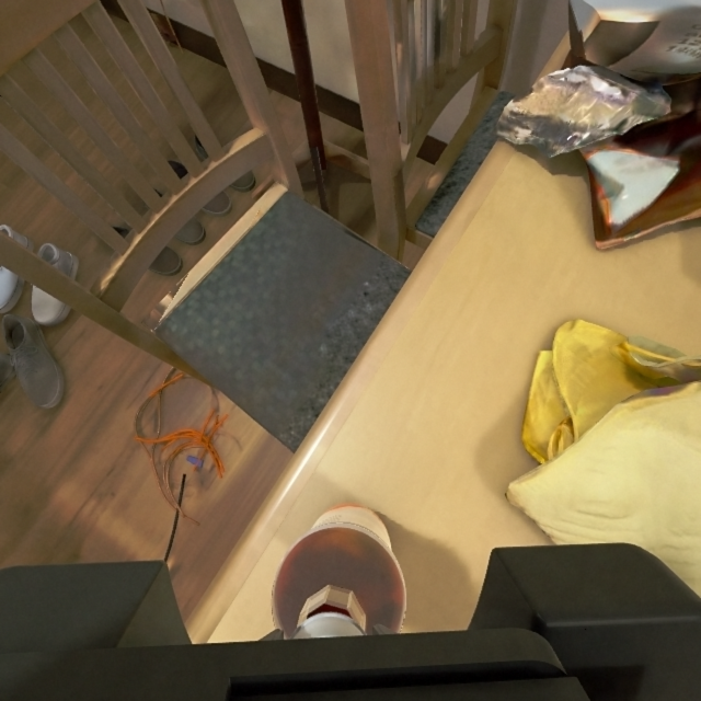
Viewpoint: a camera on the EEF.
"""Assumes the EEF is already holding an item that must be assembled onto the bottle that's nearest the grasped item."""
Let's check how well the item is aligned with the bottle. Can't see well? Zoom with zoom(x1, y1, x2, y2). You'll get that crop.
zoom(260, 541, 420, 701)
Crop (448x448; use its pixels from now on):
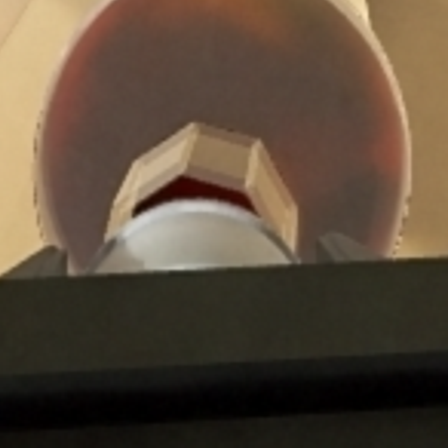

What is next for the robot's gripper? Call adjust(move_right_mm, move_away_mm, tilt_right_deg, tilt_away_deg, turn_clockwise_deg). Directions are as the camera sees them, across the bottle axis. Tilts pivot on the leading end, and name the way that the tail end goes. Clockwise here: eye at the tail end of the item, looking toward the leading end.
adjust(-2.1, -6.1, -5, 3, 0)
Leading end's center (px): [193, 347]
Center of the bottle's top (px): [192, 275]
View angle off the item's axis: 19°
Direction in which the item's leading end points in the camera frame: [-0.05, 0.32, 0.95]
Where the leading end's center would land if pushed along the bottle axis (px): [196, 335]
